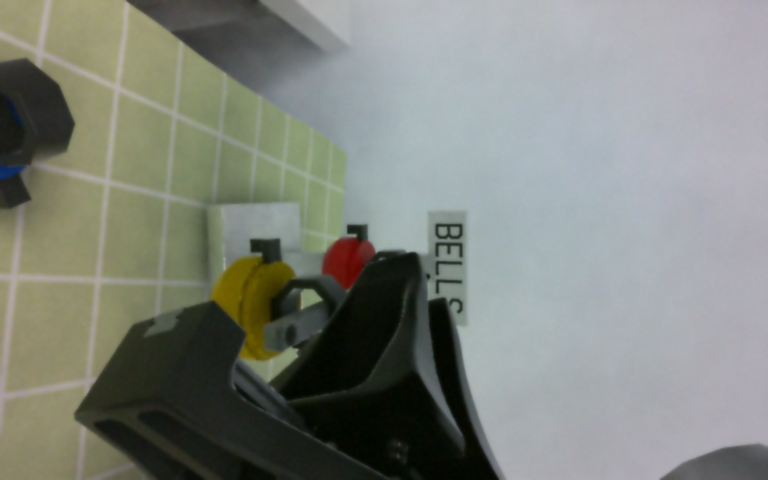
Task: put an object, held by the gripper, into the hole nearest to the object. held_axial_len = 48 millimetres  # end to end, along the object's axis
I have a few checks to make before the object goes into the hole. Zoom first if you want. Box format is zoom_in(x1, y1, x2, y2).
zoom_in(240, 290, 340, 390)
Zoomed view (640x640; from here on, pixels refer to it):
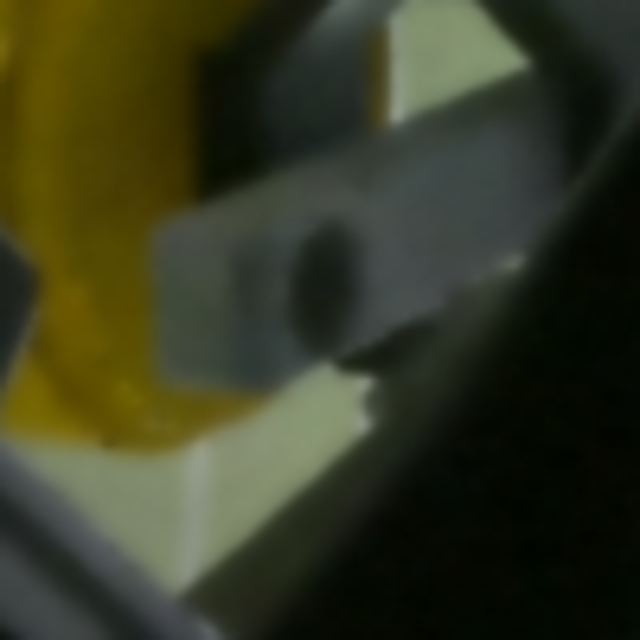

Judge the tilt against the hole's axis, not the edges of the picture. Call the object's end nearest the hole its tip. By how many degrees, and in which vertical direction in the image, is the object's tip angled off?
28° down

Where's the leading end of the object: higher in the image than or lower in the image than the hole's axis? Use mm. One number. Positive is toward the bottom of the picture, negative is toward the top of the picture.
+6.5

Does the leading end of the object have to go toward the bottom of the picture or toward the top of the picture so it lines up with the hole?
Up

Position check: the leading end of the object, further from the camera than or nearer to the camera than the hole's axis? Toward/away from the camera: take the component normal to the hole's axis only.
Further
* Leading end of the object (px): (369, 411)
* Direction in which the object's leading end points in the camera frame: [-0.88, 0.44, 0.20]
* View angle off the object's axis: 65°
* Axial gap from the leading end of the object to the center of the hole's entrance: 1.9 mm
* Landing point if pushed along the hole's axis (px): (338, 408)
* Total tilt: 28°
